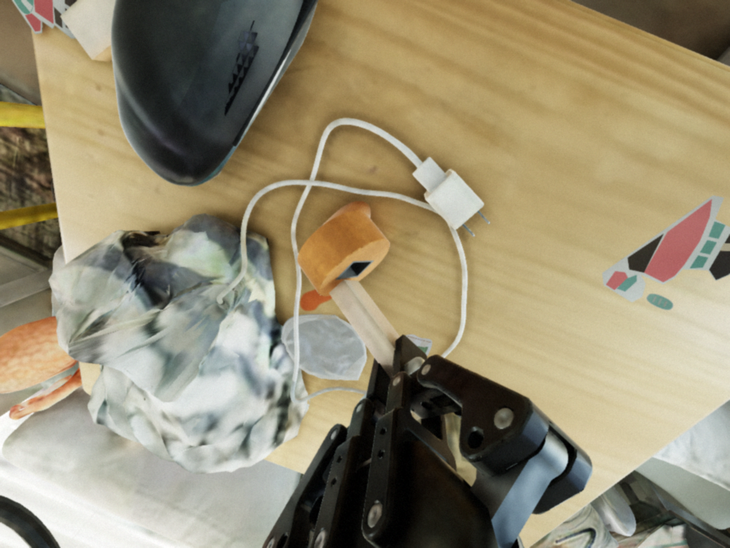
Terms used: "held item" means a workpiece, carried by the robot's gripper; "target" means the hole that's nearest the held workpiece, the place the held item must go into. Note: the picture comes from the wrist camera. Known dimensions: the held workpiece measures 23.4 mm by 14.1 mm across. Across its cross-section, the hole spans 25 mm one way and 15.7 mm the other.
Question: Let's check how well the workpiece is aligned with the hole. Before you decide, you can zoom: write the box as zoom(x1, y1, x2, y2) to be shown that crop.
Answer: zoom(250, 260, 410, 420)
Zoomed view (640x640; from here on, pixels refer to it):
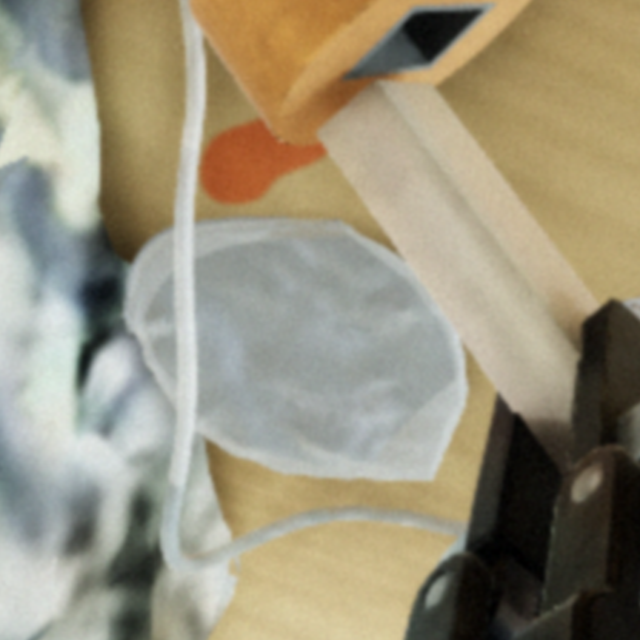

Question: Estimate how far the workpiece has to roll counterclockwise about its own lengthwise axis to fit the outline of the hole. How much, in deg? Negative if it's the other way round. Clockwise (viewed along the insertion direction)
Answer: +9

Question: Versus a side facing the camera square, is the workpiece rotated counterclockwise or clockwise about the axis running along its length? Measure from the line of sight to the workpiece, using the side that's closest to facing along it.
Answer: counterclockwise

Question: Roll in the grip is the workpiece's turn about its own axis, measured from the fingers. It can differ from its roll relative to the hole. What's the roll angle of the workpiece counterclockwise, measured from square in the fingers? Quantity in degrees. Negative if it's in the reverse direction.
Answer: -8

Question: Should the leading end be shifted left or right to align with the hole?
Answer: right

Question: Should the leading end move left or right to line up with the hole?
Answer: right
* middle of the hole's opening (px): [422, 40]
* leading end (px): [375, 106]
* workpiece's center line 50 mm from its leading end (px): [554, 350]
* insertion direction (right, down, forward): [-0.58, -0.77, 0.27]
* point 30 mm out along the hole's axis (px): [526, 178]
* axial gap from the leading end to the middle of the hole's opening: 4.8 mm
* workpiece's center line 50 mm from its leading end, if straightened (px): [553, 351]
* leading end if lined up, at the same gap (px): [438, 61]
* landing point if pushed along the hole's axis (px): [359, 84]
